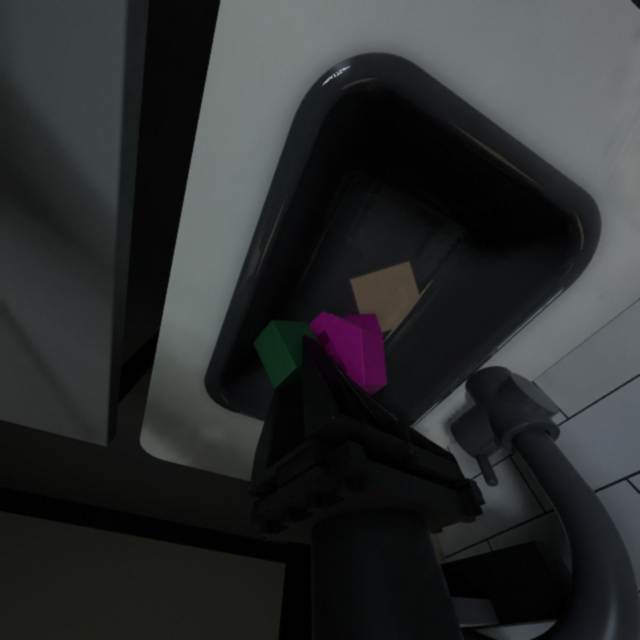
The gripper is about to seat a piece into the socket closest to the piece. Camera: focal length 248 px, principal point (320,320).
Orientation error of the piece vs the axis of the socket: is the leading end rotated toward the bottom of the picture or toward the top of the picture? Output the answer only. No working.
Up

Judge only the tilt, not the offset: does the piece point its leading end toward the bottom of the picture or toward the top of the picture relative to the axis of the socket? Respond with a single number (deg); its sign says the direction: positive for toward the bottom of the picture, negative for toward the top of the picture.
-7

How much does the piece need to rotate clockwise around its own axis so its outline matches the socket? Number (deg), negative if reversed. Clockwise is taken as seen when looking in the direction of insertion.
0

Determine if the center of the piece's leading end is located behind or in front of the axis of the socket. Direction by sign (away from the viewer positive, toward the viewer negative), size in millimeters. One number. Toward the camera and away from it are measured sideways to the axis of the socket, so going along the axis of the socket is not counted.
+10.7

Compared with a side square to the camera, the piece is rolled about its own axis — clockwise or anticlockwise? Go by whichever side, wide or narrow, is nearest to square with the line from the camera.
Anticlockwise

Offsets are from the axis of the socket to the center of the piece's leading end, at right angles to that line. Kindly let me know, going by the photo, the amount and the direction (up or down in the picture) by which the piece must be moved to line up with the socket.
Down, 5.1 mm
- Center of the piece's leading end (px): (308,351)
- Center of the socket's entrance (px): (323,359)
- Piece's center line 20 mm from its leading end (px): (290,352)
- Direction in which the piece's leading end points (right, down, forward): [0.62, 0.05, 0.78]
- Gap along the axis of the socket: 6.8 mm
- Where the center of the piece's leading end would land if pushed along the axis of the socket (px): (314,352)
